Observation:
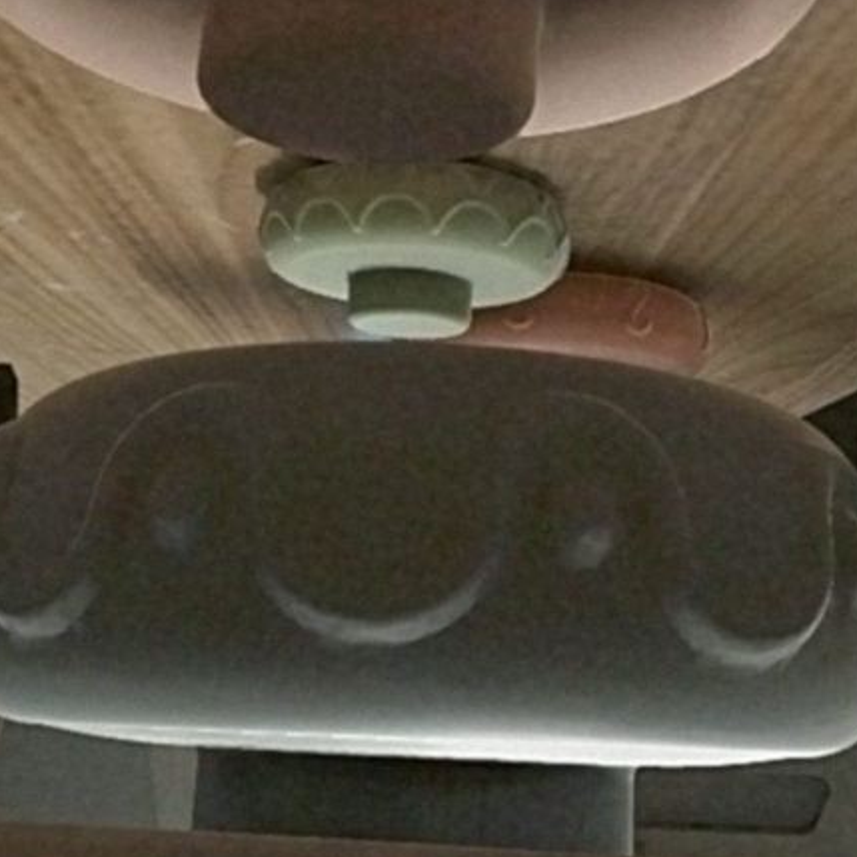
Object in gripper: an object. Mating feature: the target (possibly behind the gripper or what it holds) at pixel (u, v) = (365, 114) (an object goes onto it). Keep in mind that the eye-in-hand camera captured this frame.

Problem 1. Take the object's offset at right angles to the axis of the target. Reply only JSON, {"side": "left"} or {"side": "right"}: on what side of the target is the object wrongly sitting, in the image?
{"side": "right"}

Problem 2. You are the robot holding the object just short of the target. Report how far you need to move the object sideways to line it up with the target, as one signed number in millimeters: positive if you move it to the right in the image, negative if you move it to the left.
-7 mm

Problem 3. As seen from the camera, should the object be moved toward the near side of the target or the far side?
near

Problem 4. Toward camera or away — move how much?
7 mm toward the camera.

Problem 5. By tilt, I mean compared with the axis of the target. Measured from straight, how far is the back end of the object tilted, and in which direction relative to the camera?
5°, toward the camera
